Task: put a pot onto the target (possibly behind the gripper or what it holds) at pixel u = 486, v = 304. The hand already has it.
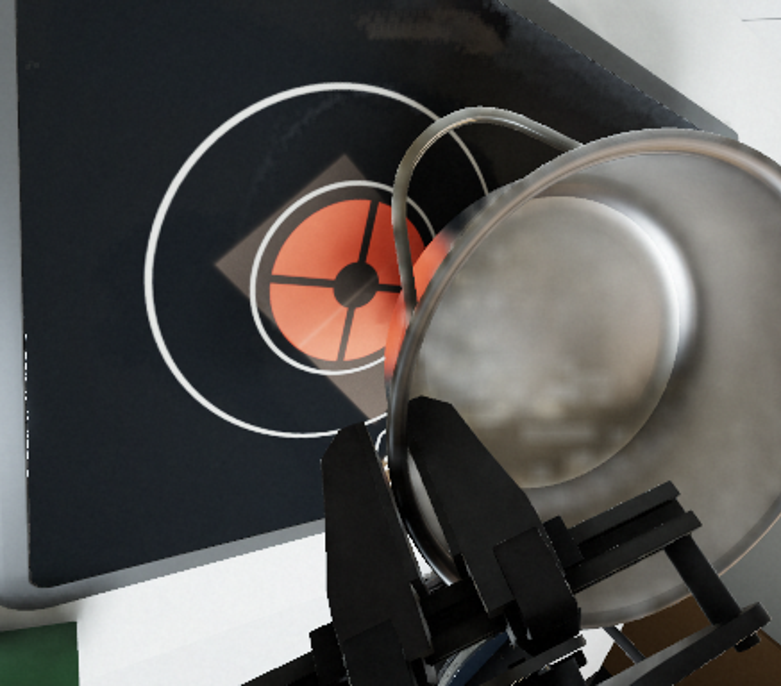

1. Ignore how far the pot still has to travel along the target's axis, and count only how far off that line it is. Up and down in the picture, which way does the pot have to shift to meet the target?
Up

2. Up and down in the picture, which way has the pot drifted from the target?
Down

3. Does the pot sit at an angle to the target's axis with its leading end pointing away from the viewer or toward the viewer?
Away

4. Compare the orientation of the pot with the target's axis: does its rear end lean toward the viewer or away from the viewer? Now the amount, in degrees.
Toward, 24 degrees
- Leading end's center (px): [548, 351]
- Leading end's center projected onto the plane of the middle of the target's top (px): [484, 311]
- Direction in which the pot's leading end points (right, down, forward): [-0.28, -0.26, 0.93]
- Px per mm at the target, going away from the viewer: 1.8
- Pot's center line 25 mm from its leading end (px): [588, 375]

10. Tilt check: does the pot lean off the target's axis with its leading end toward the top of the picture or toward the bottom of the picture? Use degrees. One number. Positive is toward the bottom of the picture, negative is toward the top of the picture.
1
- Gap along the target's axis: 34.3 mm
